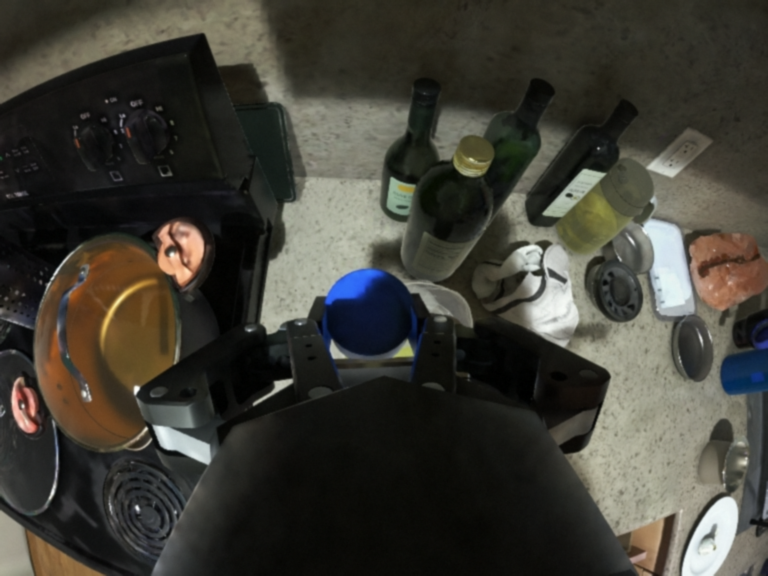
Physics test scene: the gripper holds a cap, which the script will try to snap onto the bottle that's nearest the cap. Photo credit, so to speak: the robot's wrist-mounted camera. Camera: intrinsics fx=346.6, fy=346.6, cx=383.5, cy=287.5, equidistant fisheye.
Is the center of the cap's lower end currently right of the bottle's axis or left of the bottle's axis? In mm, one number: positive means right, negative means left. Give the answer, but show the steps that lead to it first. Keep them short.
Lower end at (369, 325), bottle at (410, 313)
Gap along the axis ≈ 22.2 mm
Pushed straight on, it lands at (369, 332)
Its miss has a component of 42.1 px left
Scale that way ≈ 1.68 px/mm
Offset = 42.1 / 1.68 = 25.1 mm
Final answer: -25.1

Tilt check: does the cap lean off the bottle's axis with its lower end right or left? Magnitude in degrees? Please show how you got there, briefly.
Lower end at (369, 325)
20 mm back along its center line: (369, 313)
If it were straight, that would be at (370, 316)
The difference has a component of 0.5 px left
At about 2.13 px/mm, that's 0.5 / 2.13 = 0.2 mm
Its upper end leans asin(0.2 / 20) = 1° that way, so its lower end points right
Final answer: right, 1°

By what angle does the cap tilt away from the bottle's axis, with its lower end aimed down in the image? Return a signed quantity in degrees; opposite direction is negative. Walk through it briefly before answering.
Lower end at (369, 325)
20 mm back along its center line: (369, 313)
If it were straight, that would be at (370, 316)
The difference has a component of 2.9 px up in the image
At about 2.08 px/mm, that's 2.9 / 2.08 = 1.4 mm
Its upper end leans asin(1.4 / 20) = 4° that way, so its lower end points down in the image
Final answer: 4

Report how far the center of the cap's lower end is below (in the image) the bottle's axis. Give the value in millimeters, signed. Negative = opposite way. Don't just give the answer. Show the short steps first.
Lower end at (369, 325), bottle at (410, 313)
Gap along the axis ≈ 22.2 mm
Pushed straight on, it lands at (369, 332)
Its miss has a component of 19.4 px down in the image
Scale that way ≈ 1.65 px/mm
Offset = 19.4 / 1.65 = 11.8 mm
Final answer: 11.8
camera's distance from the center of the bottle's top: 20.8 cm
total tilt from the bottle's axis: 4°
